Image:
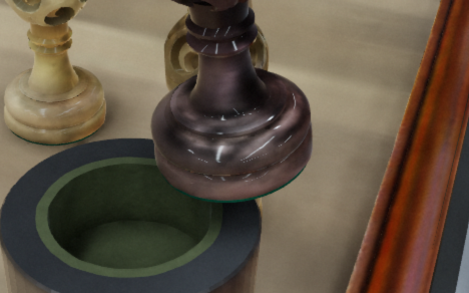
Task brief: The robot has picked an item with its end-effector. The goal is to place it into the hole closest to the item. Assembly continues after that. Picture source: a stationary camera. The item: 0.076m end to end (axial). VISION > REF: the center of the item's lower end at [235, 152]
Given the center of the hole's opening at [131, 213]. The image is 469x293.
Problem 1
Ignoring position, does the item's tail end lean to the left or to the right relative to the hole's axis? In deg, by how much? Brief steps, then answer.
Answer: Leading end at [235, 152]
30 mm back along its center line: [220, 15]
If it were straight, that would be at [246, 12]
The difference has a component of 25.4 px to the left
At about 5.79 px/mm, that's 25.4 / 5.79 = 4.4 mm
Its tail end leans asin(4.4 / 30) = 8° that way, so its leading end points to the right
Answer: 8° left
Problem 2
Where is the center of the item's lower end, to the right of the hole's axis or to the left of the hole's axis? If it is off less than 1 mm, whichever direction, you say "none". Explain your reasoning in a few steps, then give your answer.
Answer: Leading end at [235, 152], hole at [131, 213]
Gap along the axis ≈ 11.1 mm
Pushed straight in, it lands at [231, 197]
Its miss has a component of 100.2 px to the right
Scale that way ≈ 4.99 px/mm
Offset = 100.2 / 4.99 = 20.1 mm
Answer: Right
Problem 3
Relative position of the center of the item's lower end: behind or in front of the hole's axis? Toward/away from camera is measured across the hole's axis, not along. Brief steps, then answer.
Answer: Leading end at [235, 152], hole at [131, 213]
Gap along the axis ≈ 11.1 mm
Pushed straight in, it lands at [231, 197]
Its miss has a component of 19.1 px away from the viewer
Scale that way ≈ 3.18 px/mm
Offset = 19.1 / 3.18 = 6.0 mm
Answer: Behind
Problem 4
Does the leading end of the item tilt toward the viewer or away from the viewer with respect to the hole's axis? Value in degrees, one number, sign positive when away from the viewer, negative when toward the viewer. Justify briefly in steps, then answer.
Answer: If it were straight, the item would be seen about 54° from end-on
It's seen about 52° from end-on
Its tail end leans 54 - 52 = 2° toward the viewer, so its leading end points away from the viewer
Answer: 2
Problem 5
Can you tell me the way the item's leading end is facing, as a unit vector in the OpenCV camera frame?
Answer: [0.11, 0.72, 0.68]
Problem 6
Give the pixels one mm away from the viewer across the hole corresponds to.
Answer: 3.3
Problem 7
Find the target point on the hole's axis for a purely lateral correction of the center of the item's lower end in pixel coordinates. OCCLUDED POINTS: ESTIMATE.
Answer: [130, 168]
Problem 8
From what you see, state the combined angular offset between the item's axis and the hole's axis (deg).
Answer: 9
